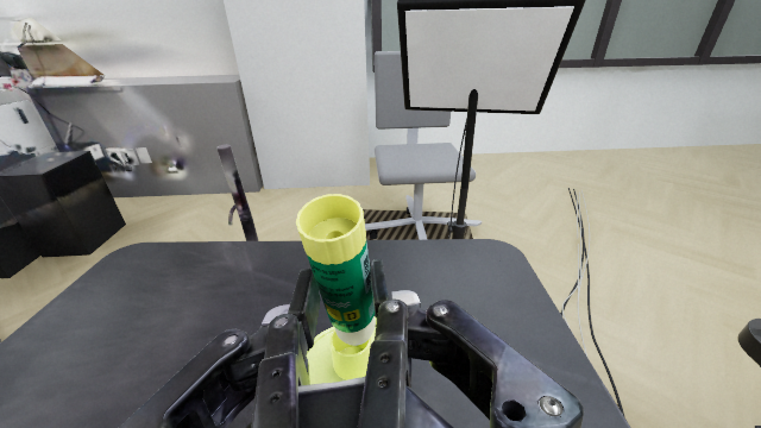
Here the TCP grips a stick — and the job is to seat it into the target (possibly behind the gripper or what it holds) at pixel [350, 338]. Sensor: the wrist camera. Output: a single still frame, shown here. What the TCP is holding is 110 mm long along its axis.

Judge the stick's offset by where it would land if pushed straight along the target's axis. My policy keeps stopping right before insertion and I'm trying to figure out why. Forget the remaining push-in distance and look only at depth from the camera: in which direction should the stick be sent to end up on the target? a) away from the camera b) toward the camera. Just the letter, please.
a
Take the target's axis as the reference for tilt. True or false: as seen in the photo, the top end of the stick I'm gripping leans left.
True
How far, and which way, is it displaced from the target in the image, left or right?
4.2 mm right
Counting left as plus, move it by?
4.2 mm
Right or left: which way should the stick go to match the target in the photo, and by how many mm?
Left, 4.2 mm
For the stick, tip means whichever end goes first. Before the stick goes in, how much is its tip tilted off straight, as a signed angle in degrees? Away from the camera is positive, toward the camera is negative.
+14°
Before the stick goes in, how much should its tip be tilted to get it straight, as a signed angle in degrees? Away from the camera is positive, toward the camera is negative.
-14°
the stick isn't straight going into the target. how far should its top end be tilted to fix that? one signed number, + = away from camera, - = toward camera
+14°
